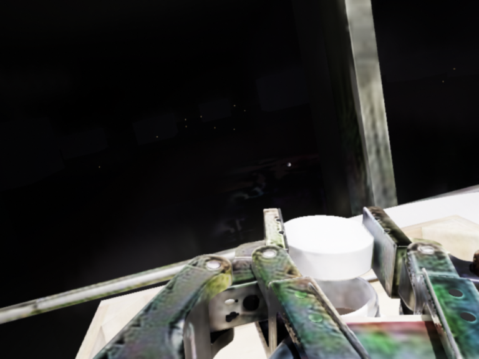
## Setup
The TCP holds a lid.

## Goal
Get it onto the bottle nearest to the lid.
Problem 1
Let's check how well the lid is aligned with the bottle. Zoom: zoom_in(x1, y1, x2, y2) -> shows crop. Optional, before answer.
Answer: zoom_in(260, 200, 410, 350)
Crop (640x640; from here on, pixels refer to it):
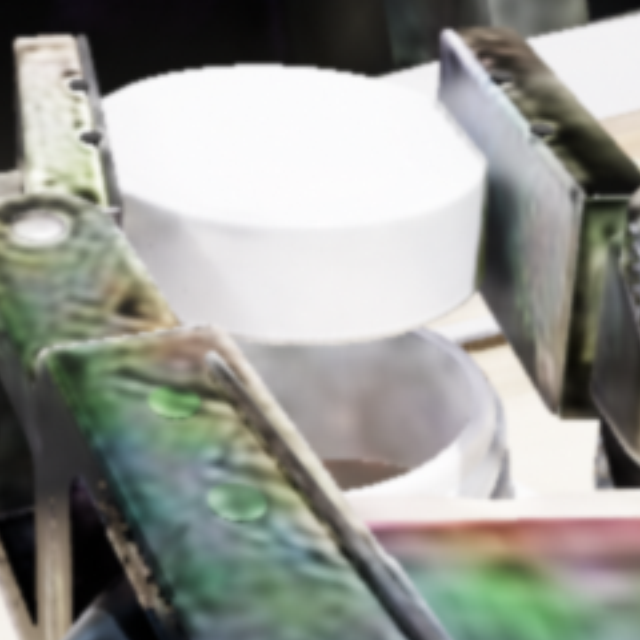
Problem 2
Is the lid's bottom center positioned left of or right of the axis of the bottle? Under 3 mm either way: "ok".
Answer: ok
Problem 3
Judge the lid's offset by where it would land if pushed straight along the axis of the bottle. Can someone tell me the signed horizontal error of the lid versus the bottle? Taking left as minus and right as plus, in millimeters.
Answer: -0.7 mm
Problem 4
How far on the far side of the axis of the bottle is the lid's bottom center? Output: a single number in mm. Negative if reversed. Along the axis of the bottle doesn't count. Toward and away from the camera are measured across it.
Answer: 3.3
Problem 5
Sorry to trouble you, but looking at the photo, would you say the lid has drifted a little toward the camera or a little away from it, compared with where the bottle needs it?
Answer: away
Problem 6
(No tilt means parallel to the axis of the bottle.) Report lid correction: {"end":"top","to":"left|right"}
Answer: {"end":"top","to":"left"}
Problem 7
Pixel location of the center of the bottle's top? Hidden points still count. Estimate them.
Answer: x=307, y=396
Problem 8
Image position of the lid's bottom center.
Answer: x=274, y=243
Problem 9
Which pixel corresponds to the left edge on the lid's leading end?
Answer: x=73, y=237
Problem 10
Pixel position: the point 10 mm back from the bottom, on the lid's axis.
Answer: x=276, y=150
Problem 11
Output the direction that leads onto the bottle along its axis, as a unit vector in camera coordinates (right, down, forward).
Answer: [0.20, 0.95, 0.24]
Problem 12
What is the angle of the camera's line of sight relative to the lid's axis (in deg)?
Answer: 64°
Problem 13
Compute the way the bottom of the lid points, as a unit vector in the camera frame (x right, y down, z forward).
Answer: [0.04, 0.97, 0.26]
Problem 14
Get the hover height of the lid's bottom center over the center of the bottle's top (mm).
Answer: 15.4 mm
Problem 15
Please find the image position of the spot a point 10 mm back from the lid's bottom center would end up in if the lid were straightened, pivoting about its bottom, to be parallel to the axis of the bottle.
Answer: x=259, y=151
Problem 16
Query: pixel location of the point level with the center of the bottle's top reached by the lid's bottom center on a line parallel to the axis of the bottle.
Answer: x=296, y=379
